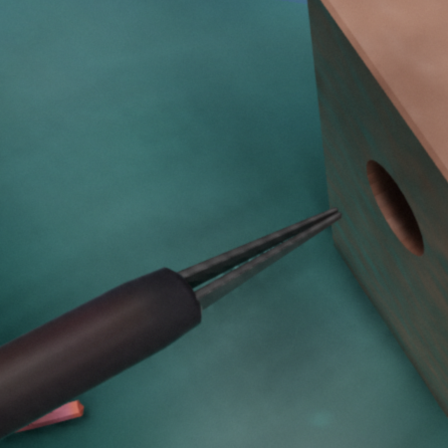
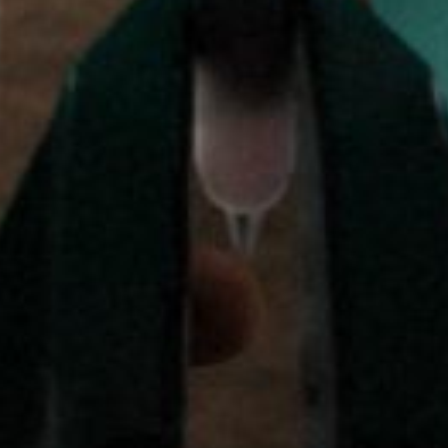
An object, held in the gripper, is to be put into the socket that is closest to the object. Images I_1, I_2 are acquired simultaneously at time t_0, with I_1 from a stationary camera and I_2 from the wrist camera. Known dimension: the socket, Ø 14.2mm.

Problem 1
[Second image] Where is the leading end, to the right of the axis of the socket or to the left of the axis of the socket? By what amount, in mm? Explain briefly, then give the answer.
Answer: Leading end at [244, 255], socket at [196, 305]
Gap along the axis ≈ 5.8 mm
Pushed straight in, it lands at [239, 280]
Its miss has a component of 39.1 px to the right
Scale that way ≈ 9.51 px/mm
Offset = 39.1 / 9.51 = 4.1 mm
Answer: 4.1 mm right

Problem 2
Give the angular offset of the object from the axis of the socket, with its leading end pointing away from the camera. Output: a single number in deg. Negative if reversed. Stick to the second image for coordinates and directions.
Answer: 9

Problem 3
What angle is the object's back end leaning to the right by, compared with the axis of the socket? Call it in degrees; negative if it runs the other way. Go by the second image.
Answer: -3

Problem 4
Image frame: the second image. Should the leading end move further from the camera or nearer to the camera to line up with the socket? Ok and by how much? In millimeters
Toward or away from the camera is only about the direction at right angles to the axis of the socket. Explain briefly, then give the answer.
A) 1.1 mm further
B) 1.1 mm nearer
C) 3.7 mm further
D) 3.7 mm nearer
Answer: The second image: leading end at [244, 255], socket at [196, 305]
The first image: leading end at [339, 212], socket at [394, 209]
Let g be the gap along the axis, d the offset away from the second image's camera, and s the offset to the right in the second image
s ≈ 4.1 mm
In the second image it looks 5.8 mm out along the axis: 0.45 g + 0.89 d - 0.02 s = 5.8
In the first image it looks 6.8 mm out along the axis: 0.97 g + 0.25 d + 0.06 s = 6.8
Solving: g = 5.8 mm, d = 3.7 mm
Answer: D
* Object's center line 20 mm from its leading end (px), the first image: [205, 283]
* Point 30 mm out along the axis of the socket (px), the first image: [183, 321]
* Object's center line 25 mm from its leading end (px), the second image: [244, 166]
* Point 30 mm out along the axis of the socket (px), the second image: [215, 162]
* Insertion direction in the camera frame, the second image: [-0.02, 0.45, 0.89]
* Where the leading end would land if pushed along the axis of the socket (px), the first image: [376, 192]
